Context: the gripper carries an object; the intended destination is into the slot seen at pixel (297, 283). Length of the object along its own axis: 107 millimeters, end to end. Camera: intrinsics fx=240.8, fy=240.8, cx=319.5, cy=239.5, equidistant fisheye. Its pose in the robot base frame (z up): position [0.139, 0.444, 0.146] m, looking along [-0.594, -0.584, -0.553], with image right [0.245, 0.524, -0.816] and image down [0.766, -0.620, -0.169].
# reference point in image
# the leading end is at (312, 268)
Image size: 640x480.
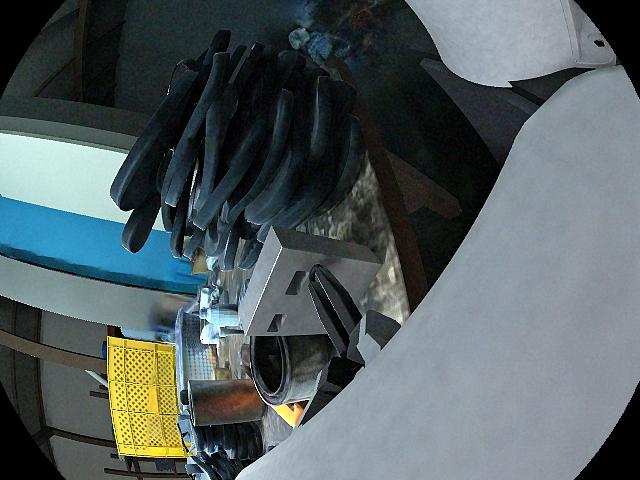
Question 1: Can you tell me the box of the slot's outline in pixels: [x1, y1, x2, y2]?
[284, 270, 310, 295]
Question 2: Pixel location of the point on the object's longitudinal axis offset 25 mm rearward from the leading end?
(327, 294)
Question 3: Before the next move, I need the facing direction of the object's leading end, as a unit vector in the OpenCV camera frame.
[-0.36, -0.51, 0.78]
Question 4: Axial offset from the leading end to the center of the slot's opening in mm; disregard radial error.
1.5 mm
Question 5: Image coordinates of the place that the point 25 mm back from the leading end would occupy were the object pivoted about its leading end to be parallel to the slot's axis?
(329, 295)
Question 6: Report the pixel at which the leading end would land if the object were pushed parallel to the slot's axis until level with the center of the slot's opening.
(311, 267)
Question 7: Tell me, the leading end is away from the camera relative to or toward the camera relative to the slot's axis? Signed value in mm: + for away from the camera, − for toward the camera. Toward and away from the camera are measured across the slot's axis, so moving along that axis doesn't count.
-7.1
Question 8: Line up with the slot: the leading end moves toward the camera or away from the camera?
away
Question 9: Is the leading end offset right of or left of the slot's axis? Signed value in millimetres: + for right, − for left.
13.6
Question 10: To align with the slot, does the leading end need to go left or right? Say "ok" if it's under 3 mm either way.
left
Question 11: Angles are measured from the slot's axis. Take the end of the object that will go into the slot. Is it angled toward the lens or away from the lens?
Away from the lens
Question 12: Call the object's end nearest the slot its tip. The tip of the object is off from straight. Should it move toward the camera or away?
toward
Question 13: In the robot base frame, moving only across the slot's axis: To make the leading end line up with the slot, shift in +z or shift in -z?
+z
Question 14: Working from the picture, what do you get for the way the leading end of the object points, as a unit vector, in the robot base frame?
[-0.94, -0.33, -0.06]
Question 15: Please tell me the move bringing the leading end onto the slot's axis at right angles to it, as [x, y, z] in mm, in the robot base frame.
[4.6, -13.9, 4.5]
